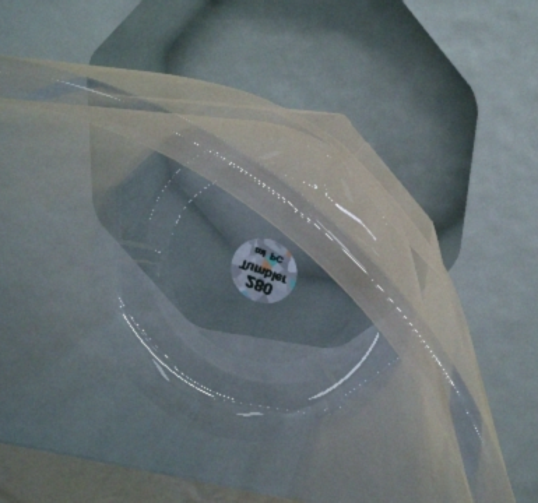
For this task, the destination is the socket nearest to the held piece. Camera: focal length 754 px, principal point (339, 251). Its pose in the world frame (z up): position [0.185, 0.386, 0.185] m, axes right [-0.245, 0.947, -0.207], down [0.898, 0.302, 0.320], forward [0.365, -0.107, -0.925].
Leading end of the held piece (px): (267, 266)
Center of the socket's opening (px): (270, 161)
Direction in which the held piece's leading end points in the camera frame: [0.16, -0.27, 0.95]
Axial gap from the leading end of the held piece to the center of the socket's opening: 2.6 mm
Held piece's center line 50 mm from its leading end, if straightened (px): (153, 397)
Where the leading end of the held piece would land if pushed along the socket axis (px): (271, 261)

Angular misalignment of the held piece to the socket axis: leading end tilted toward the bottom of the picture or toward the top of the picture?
Down

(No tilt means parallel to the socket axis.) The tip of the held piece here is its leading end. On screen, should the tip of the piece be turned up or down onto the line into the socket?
up

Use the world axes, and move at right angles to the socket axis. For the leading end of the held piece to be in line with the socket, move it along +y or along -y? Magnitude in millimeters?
-y, 4.6 mm

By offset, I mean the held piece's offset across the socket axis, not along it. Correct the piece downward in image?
No

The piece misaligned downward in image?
Yes

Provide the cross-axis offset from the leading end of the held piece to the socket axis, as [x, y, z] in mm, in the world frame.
[-19.1, -4.6, 0.0]

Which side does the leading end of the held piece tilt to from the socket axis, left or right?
Left

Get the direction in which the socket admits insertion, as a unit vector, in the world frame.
[0.00, 0.00, -1.00]

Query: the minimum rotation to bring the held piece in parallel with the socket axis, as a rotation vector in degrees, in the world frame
[2, 4, 0]
